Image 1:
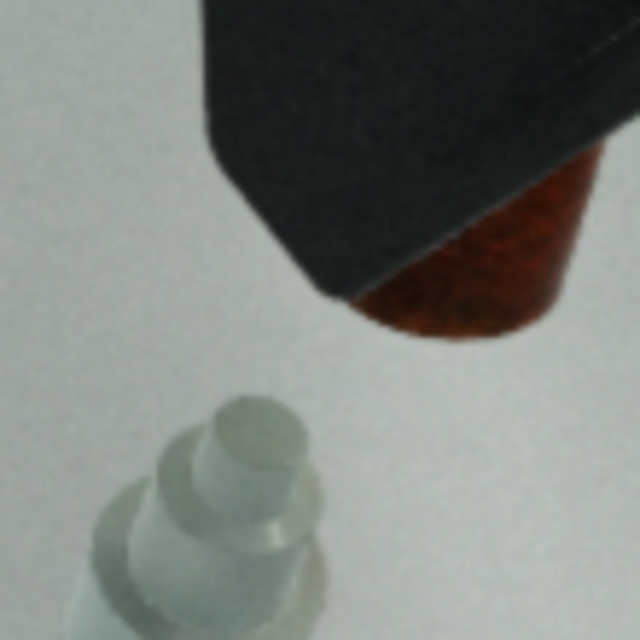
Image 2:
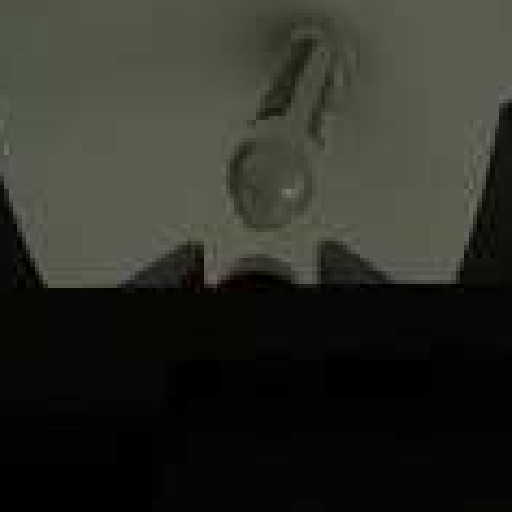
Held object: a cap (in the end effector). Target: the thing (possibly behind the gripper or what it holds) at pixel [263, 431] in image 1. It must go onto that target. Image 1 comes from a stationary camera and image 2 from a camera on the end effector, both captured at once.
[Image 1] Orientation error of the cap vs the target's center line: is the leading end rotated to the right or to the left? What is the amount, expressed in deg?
12° right
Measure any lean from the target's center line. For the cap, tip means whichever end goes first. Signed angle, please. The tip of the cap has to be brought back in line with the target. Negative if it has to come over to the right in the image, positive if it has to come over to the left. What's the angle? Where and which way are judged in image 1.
12°
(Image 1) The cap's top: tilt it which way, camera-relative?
Toward the camera.
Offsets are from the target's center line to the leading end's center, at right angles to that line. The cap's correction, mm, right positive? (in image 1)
-7 mm
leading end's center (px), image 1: (443, 269)
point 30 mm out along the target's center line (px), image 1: (390, 105)
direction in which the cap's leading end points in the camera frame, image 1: [-0.16, 0.84, 0.51]
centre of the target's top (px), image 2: (258, 214)
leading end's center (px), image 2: (261, 304)
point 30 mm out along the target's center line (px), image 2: (232, 301)
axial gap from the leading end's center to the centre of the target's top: 19 mm
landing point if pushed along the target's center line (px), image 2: (274, 249)
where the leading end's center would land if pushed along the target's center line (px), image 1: (360, 457)
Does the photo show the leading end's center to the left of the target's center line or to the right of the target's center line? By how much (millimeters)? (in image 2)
4 mm right
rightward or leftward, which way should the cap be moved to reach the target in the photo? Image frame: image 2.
leftward
